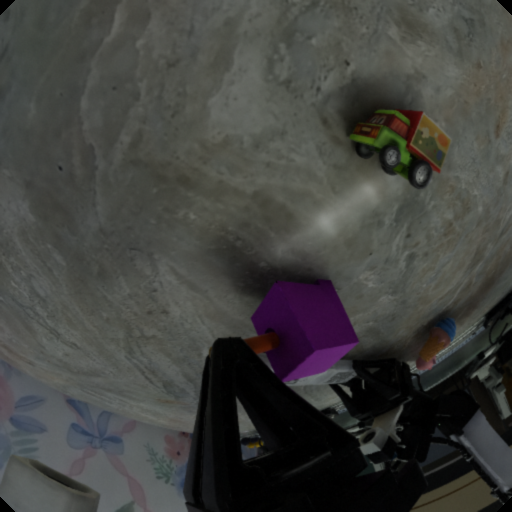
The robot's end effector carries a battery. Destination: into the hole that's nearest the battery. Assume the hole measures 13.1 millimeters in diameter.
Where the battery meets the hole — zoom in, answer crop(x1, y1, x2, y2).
crop(230, 290, 330, 390)
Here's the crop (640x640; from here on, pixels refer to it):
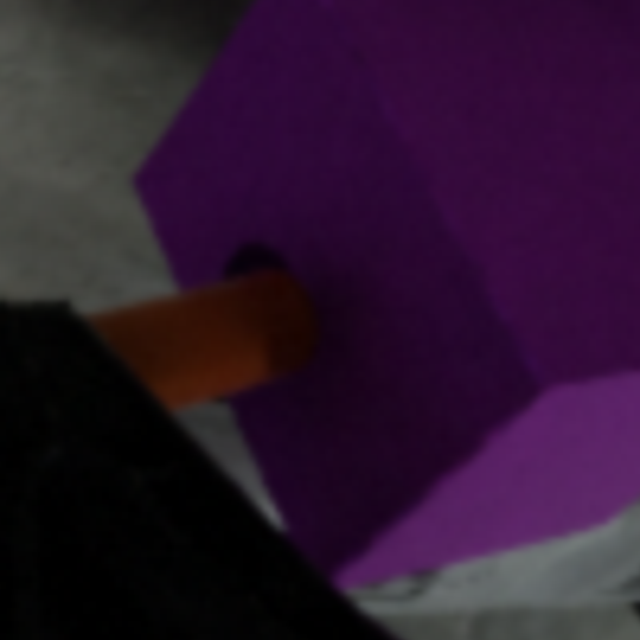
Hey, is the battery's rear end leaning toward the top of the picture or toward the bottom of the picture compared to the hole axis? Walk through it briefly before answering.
Leading end at [285, 319]
10 mm back along its center line: [207, 342]
If it were straight, that would be at [200, 325]
The difference has a component of 17.6 px toward the bottom of the picture
At about 10.67 px/mm, that's 17.6 / 10.67 = 1.6 mm
Its rear end leans asin(1.6 / 10) = 9° that way, so its leading end points toward the top of the picture
So: Down
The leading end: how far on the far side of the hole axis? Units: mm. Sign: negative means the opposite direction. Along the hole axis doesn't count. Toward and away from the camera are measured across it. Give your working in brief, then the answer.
Leading end at [285, 319], hole at [257, 305]
Gap along the axis ≈ 2.0 mm
Pushed straight in, it lands at [302, 318]
Its miss has a component of 43.9 px nearer to the camera
Scale that way ≈ 6.24 px/mm
Offset = 43.9 / 6.24 = 7.0 mm
So: -7.0
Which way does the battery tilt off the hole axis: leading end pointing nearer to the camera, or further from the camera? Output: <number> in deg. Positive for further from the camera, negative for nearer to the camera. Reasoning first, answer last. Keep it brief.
Leading end at [285, 319]
10 mm back along its center line: [207, 342]
If it were straight, that would be at [200, 325]
The difference has a component of 4.4 px nearer to the camera
At about 6.27 px/mm, that's 4.4 / 6.27 = 0.7 mm
Its rear end leans asin(0.7 / 10) = 4° that way, so its leading end points further from the camera
So: 4
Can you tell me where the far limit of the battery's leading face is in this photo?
[250, 322]
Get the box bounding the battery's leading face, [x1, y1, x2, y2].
[248, 266, 324, 371]
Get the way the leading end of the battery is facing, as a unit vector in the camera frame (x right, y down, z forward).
[0.77, 0.01, 0.64]
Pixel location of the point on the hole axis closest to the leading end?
[241, 306]
